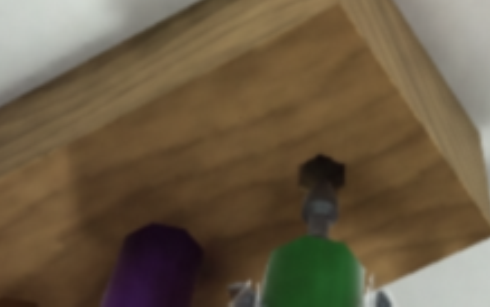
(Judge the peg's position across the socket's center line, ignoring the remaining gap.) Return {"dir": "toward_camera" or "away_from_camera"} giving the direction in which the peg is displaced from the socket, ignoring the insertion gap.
{"dir": "toward_camera"}

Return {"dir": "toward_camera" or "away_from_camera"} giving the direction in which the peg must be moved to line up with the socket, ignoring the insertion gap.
{"dir": "away_from_camera"}
